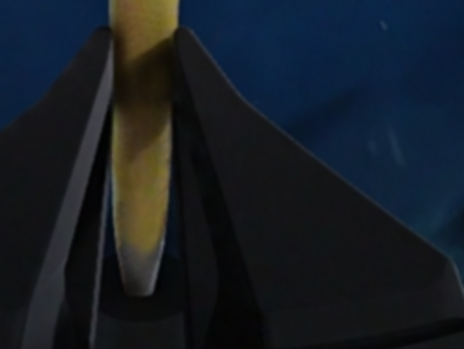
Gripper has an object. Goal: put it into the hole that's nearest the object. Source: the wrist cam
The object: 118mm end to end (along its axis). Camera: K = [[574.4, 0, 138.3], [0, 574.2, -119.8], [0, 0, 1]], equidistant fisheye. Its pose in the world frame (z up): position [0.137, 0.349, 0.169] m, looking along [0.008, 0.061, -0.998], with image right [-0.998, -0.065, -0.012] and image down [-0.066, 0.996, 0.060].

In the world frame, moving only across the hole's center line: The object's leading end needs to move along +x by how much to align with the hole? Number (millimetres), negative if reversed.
-0.6
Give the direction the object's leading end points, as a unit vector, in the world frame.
[-0.05, 0.98, -0.21]
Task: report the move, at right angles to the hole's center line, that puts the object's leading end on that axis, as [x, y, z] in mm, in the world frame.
[-0.6, 0.0, -4.6]
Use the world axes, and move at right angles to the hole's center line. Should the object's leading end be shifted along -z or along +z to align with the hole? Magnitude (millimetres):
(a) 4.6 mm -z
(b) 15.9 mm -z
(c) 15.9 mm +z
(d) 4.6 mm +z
a
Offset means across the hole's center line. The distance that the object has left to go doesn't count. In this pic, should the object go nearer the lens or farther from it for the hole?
Farther
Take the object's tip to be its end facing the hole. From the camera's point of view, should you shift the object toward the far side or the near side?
The far side
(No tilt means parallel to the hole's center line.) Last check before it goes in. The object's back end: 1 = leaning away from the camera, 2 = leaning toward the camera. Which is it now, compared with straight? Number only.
2
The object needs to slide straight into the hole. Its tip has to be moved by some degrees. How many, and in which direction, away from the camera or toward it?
12 degrees, toward the camera.
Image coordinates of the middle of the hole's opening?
(140, 284)
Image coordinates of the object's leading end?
(138, 290)
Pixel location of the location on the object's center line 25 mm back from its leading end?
(139, 239)
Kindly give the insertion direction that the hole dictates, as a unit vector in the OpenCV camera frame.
[-0.01, 1.00, 0.06]
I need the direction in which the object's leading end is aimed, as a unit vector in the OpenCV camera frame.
[-0.01, 0.96, 0.27]
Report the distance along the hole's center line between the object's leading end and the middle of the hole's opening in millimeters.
1.6 mm
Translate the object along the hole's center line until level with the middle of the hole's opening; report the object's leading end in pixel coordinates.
(138, 294)
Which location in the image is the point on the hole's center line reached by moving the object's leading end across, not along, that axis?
(141, 280)
